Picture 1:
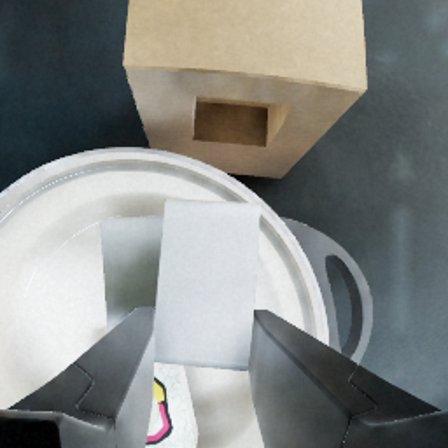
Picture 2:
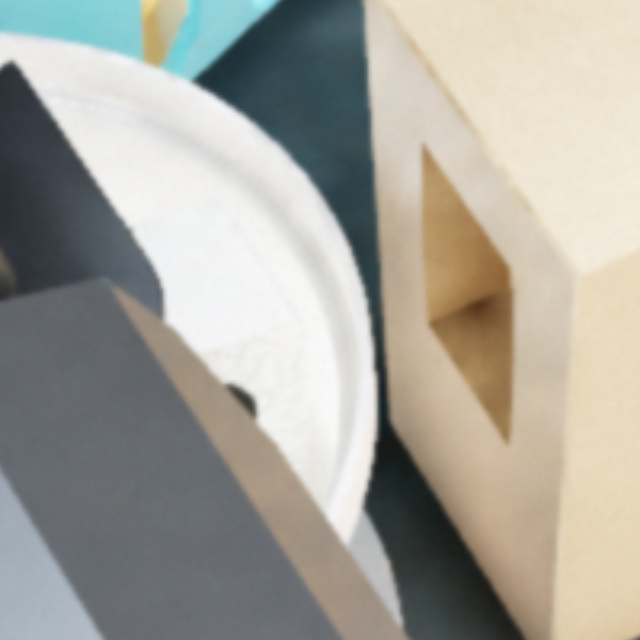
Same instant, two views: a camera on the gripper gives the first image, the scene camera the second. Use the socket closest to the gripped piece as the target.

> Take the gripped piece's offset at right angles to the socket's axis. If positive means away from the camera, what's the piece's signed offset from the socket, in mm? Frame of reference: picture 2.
+2.2 mm

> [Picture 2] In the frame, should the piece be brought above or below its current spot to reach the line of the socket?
Below

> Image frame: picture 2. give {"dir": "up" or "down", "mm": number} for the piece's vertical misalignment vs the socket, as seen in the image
{"dir": "up", "mm": 3.1}

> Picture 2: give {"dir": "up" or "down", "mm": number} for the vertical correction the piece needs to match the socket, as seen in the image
{"dir": "down", "mm": 3.1}

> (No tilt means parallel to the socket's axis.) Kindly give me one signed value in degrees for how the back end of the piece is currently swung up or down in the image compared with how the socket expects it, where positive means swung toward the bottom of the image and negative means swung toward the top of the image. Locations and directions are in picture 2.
-3.4°

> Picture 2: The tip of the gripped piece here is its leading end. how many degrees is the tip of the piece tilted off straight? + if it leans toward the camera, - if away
-5.5°

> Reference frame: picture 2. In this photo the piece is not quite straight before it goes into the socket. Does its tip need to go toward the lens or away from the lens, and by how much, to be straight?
Toward the lens, 5.5°

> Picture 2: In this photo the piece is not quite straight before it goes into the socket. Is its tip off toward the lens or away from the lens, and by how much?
Away from the lens, 5.5°
